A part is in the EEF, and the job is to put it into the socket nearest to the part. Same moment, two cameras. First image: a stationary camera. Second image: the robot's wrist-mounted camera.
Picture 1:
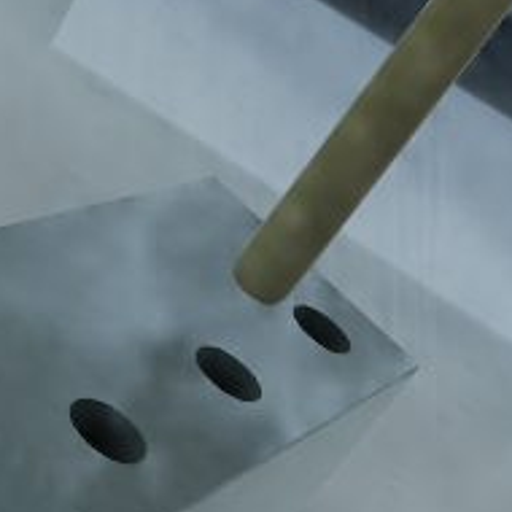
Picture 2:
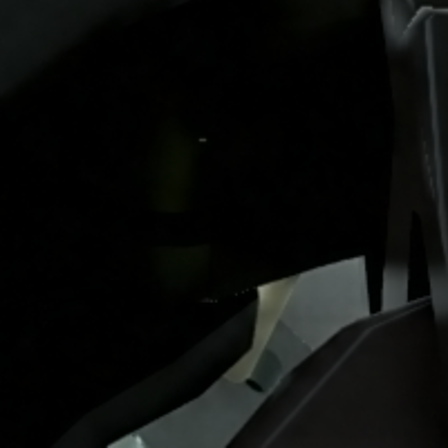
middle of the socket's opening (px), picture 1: (228, 373)
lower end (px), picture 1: (253, 289)
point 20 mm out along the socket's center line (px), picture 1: (362, 202)
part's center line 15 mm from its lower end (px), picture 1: (351, 161)
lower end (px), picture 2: (235, 365)
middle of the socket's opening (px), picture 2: (262, 370)
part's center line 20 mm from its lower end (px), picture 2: (246, 339)
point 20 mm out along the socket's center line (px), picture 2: (275, 344)
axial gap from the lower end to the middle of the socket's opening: 5.9 mm
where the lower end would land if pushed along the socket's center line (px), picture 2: (232, 372)
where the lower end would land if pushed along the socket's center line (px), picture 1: (216, 337)
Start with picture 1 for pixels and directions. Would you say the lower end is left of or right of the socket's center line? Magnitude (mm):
2.8 mm left
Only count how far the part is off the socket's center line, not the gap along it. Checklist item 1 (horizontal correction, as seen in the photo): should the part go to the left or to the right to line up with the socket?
Right
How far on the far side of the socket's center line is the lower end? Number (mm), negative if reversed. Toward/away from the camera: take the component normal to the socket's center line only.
4.2
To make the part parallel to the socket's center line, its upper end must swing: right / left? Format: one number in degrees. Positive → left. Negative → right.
0
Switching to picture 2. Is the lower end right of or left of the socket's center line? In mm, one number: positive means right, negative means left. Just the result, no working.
-5.1
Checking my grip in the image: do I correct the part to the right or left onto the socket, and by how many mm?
Right, 5.1 mm
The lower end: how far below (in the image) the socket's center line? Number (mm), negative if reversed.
0.4
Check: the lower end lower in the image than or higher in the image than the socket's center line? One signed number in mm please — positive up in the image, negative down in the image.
-0.4
